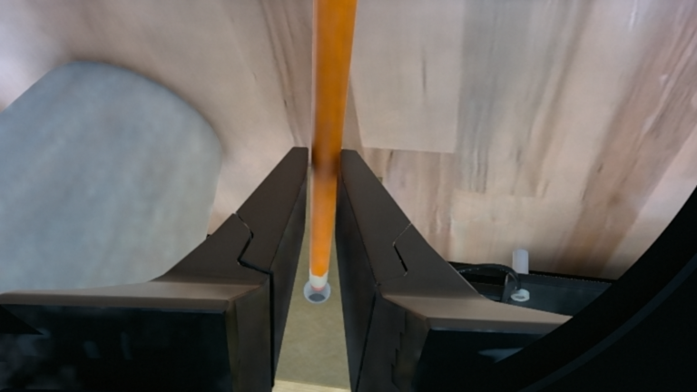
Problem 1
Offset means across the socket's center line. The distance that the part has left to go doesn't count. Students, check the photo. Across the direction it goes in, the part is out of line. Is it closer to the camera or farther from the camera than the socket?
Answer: Closer
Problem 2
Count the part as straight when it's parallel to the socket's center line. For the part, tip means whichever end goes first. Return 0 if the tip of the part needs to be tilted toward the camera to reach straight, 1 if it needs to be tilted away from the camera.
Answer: 0
